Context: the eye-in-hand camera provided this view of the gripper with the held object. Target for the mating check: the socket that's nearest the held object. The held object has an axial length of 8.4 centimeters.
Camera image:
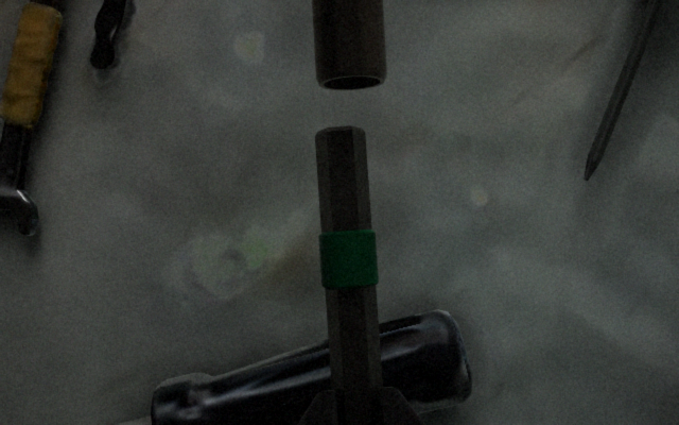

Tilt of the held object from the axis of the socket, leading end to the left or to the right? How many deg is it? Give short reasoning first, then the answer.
Leading end at (339, 129)
50 mm back along its center line: (358, 406)
If it were straight, that would be at (354, 405)
The difference has a component of 3.8 px to the right
At about 5.55 px/mm, that's 3.8 / 5.55 = 0.7 mm
Its back end leans asin(0.7 / 50) = 1° that way, so its leading end points to the left
=> Left, 1°
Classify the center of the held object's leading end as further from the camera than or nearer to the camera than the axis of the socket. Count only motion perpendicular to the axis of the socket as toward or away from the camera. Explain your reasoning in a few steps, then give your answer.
Leading end at (339, 129), socket at (352, 83)
Gap along the axis ≈ 7.2 mm
Pushed straight in, it lands at (337, 90)
Its miss has a component of 6.3 px further from the camera
Scale that way ≈ 1.2 px/mm
Offset = 6.3 / 1.2 = 5.2 mm
=> Further
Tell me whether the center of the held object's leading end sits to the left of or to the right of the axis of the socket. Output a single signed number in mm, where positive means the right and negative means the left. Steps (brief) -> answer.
Leading end at (339, 129), socket at (352, 83)
Gap along the axis ≈ 7.2 mm
Pushed straight in, it lands at (337, 90)
Its miss has a component of 14.8 px to the left
Scale that way ≈ 5.62 px/mm
Offset = 14.8 / 5.62 = 2.6 mm
=> -2.6
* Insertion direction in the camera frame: [-0.05, -1.00, 0.01]
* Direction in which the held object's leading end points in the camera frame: [-0.07, -1.00, 0.03]
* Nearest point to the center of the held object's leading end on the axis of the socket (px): (354, 124)
